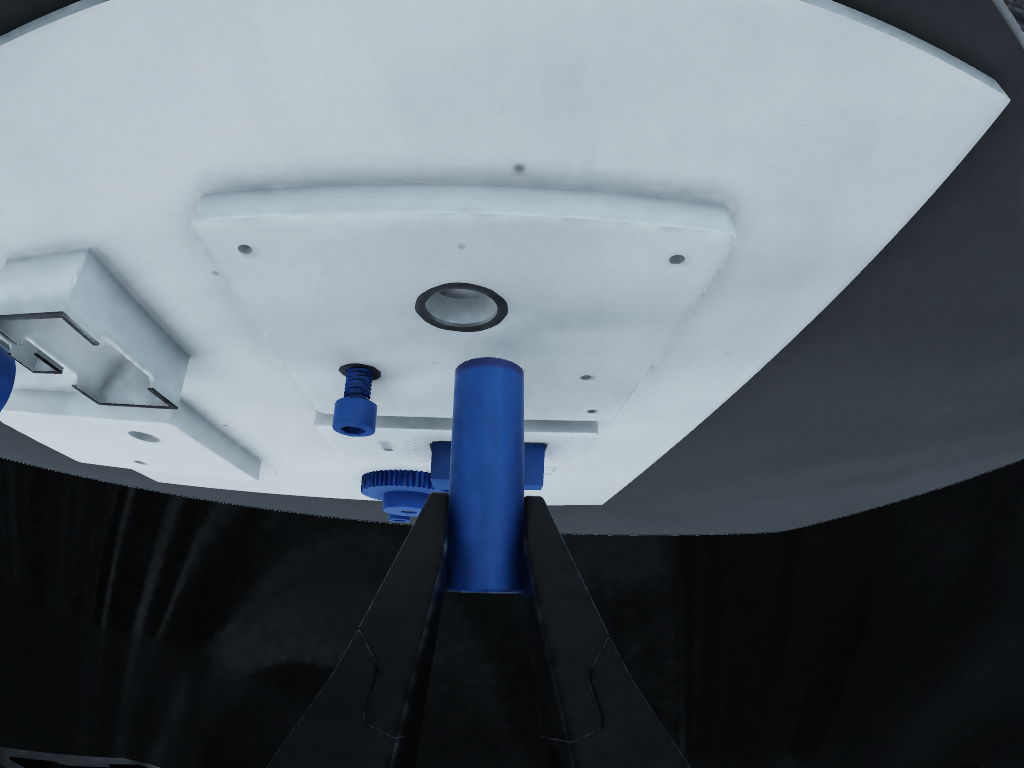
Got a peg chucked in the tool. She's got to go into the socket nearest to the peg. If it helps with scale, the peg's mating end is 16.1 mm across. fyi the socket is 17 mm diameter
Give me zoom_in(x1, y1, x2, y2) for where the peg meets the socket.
zoom_in(240, 170, 770, 700)
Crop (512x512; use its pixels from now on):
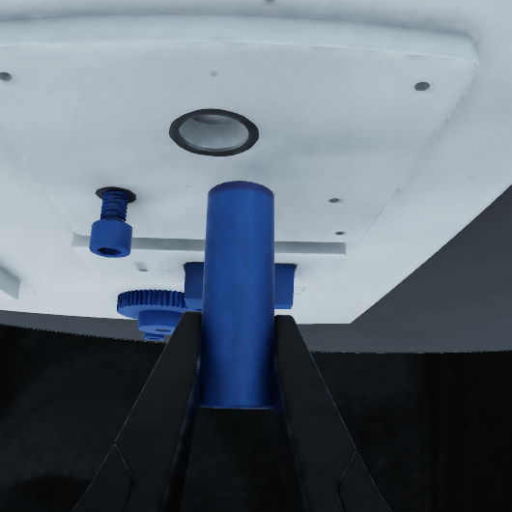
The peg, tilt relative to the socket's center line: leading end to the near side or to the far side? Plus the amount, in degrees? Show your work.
If it were straight, the peg would be seen about 65° from end-on
It's seen about 65° from end-on
Its tail end leans 65 - 65 = 0°
Answer: 0°
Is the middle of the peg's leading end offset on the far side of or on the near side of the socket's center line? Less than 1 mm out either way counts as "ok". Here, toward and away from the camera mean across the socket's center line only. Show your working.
Leading end at [241, 194], socket at [213, 134]
Gap along the axis ≈ 13.4 mm
Pushed straight in, it lands at [242, 146]
Its miss has a component of 10.9 px to the far side
Scale that way ≈ 2.05 px/mm
Offset = 10.9 / 2.05 = 5.3 mm
Answer: Far side
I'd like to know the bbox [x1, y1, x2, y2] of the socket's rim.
[178, 114, 248, 151]
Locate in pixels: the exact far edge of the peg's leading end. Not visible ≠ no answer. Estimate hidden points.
[239, 207]
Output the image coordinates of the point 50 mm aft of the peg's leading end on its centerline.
[236, 408]
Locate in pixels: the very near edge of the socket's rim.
[213, 114]
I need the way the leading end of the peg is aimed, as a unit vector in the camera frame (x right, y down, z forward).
[0.01, -0.92, 0.40]
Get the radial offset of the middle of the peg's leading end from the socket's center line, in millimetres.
8.9 mm
